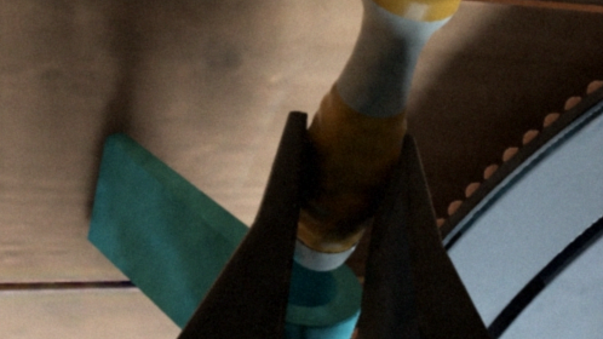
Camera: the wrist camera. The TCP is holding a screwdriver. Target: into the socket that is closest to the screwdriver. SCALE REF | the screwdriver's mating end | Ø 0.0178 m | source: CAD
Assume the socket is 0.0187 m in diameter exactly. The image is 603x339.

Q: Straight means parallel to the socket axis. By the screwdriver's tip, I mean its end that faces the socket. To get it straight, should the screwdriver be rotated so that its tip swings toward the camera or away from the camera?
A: Toward the camera

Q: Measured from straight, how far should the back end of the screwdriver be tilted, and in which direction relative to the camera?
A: 19°, away from the camera

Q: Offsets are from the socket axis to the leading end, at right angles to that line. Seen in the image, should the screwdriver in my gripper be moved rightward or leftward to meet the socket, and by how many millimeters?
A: Leftward, 1.6 mm

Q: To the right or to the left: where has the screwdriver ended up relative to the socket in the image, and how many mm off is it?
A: To the right, 1.6 mm

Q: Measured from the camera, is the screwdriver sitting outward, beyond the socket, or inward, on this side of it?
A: Inward
